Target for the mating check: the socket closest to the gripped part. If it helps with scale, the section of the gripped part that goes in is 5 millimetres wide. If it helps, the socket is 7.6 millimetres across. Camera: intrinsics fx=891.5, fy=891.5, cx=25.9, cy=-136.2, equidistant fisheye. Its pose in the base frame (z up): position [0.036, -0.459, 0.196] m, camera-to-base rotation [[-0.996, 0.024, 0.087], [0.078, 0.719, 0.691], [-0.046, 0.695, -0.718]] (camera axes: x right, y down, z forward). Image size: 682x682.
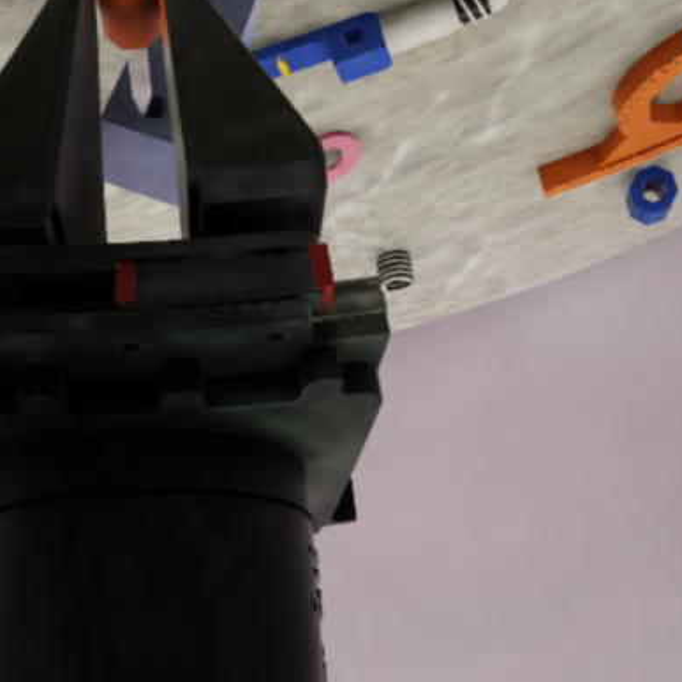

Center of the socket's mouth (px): (154, 107)
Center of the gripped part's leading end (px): (143, 110)
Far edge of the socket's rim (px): (154, 95)
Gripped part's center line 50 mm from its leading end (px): (133, 20)
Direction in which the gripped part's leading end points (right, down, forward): [0.16, 0.65, 0.74]
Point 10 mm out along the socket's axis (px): (155, 89)
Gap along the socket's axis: 3 mm
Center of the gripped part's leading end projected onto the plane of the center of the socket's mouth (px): (143, 116)
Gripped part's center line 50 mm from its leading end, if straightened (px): (149, 3)

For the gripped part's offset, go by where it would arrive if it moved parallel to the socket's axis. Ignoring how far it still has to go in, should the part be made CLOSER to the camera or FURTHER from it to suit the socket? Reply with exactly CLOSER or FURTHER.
FURTHER

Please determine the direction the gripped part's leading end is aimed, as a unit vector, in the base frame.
[-0.08, 0.99, -0.09]

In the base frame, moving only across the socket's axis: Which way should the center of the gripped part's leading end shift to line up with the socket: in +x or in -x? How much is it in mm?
-x, 3 mm

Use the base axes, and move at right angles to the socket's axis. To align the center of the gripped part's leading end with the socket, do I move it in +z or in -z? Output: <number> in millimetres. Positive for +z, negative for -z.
-3

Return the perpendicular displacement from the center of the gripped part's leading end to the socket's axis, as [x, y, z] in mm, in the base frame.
[-3.2, 0.0, -3.1]

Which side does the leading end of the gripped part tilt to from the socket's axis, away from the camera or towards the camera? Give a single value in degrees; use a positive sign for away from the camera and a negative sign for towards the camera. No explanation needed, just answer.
5

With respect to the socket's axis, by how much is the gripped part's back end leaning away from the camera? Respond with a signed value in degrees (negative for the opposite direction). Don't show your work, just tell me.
-5

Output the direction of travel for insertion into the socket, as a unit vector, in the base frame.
[0.00, 1.00, 0.00]

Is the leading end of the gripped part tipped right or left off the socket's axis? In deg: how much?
Right, 4°

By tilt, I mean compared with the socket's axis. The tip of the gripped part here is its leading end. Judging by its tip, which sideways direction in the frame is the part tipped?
Right
